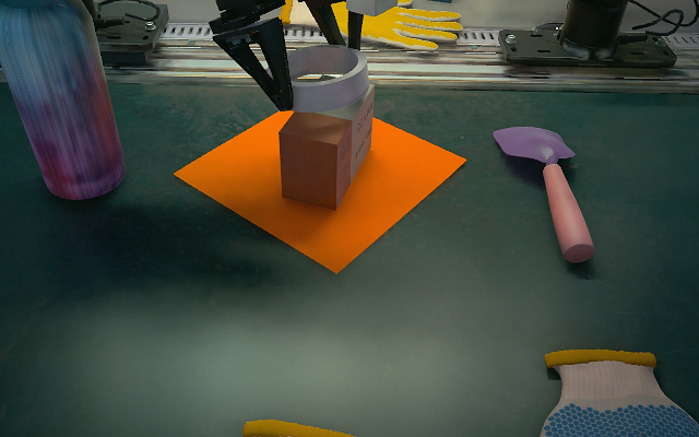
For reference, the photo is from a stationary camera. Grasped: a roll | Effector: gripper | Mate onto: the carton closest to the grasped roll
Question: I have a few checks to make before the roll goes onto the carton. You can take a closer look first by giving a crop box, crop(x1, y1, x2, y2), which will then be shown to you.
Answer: crop(260, 20, 450, 210)
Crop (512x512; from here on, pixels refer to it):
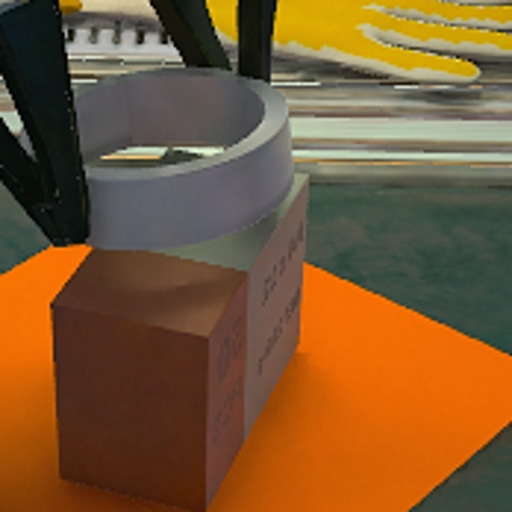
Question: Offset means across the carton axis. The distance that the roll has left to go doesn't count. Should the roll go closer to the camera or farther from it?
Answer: Closer
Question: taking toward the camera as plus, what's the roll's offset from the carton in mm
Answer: -14.0 mm
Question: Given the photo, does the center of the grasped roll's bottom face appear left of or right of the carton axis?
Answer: left
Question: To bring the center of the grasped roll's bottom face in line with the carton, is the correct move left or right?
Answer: right
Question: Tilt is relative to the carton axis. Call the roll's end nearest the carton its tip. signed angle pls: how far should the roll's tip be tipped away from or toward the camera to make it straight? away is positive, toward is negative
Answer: +5°
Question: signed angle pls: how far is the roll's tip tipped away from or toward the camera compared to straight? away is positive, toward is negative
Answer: -5°
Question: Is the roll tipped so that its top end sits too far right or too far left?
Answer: left
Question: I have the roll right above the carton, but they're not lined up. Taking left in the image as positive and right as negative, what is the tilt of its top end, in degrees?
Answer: 7°
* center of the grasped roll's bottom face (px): (162, 188)
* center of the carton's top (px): (186, 234)
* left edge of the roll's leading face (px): (30, 201)
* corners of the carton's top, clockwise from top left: (167, 145), (311, 174), (208, 338), (47, 302)
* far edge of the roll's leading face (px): (164, 133)
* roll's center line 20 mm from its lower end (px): (154, 131)
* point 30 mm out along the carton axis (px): (187, 152)
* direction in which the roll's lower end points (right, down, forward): [0.09, 0.80, 0.59]
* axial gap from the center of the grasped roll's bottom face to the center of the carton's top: 8.9 mm
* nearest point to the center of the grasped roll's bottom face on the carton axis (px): (186, 211)
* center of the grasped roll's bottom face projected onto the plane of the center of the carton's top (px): (162, 212)
